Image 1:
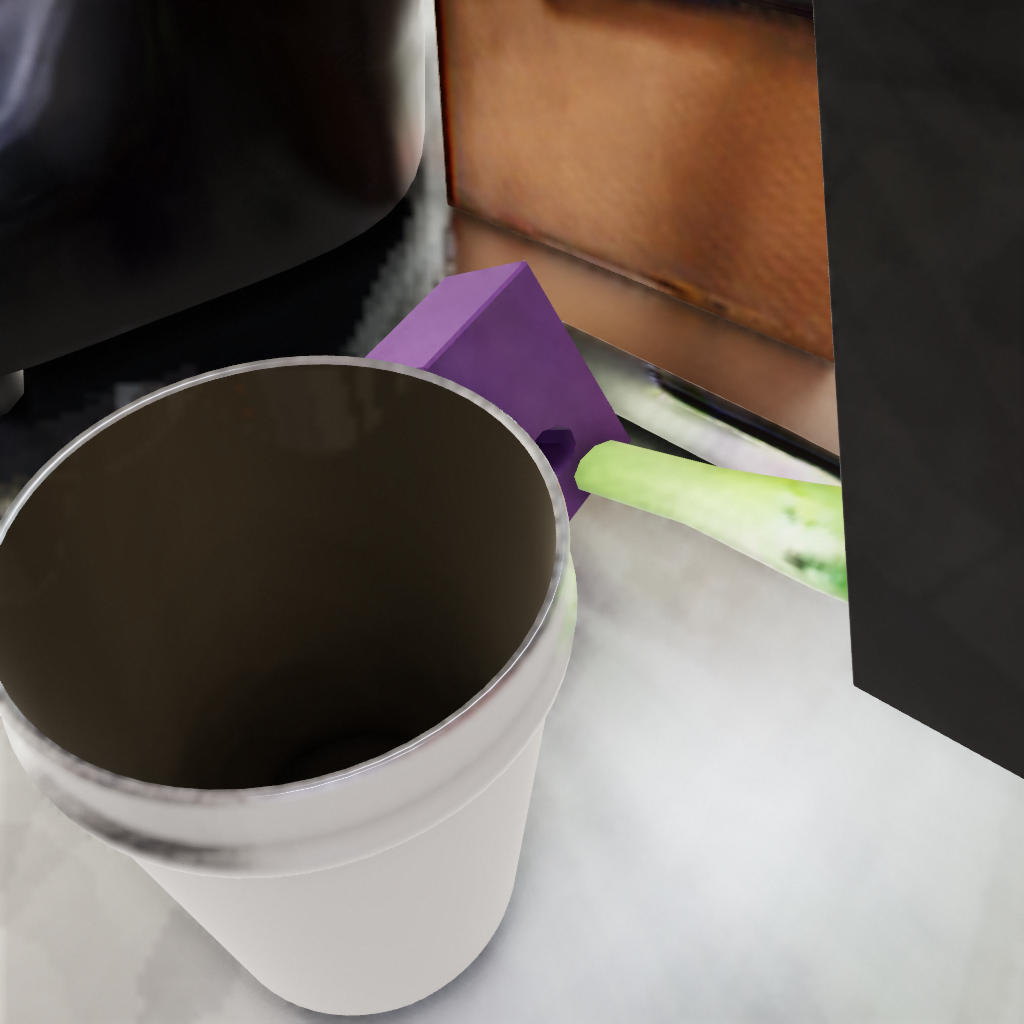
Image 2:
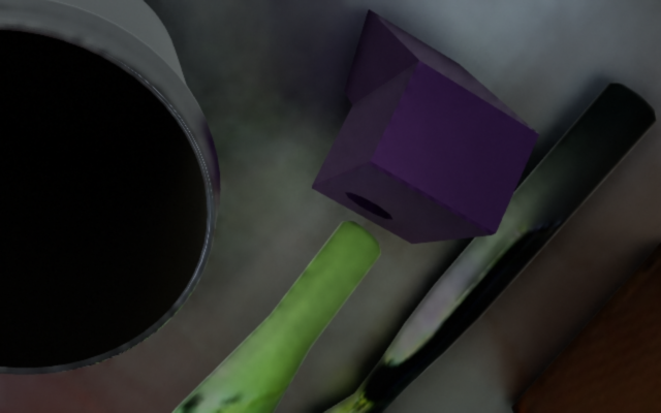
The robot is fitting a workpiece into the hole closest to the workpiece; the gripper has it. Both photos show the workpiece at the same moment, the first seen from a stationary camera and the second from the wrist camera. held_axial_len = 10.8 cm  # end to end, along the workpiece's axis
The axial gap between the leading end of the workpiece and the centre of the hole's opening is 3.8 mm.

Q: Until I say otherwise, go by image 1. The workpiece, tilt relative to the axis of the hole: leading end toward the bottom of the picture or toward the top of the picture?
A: up
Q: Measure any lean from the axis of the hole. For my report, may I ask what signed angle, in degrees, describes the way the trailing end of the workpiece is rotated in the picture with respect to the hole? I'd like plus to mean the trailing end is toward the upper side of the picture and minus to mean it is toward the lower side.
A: -9°
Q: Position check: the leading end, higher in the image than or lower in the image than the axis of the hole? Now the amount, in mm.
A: lower, 1.7 mm
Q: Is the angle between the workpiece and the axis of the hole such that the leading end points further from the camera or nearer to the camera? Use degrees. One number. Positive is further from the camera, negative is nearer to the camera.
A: 7
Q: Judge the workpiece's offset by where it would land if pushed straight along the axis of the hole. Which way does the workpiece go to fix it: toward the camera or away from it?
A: Toward the camera, 6.6 mm.
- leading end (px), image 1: (594,464)
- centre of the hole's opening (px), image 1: (551,453)
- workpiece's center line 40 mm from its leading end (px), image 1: (772,516)
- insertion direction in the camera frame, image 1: [-0.66, -0.06, 0.75]
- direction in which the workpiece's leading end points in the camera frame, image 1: [-0.55, -0.22, 0.80]
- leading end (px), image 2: (367,231)
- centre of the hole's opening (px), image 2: (369,206)
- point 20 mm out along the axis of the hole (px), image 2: (328,289)
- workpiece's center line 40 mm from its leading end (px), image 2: (255,377)
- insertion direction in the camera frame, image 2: [0.43, -0.88, 0.21]
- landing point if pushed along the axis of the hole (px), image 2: (374,216)
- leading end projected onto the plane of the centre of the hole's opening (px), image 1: (578,463)
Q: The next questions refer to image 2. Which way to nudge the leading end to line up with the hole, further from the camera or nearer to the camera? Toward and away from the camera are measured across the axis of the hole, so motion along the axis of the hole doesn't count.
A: nearer
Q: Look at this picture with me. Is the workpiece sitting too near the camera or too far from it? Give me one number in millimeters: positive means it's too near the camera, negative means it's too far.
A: -6.5 mm
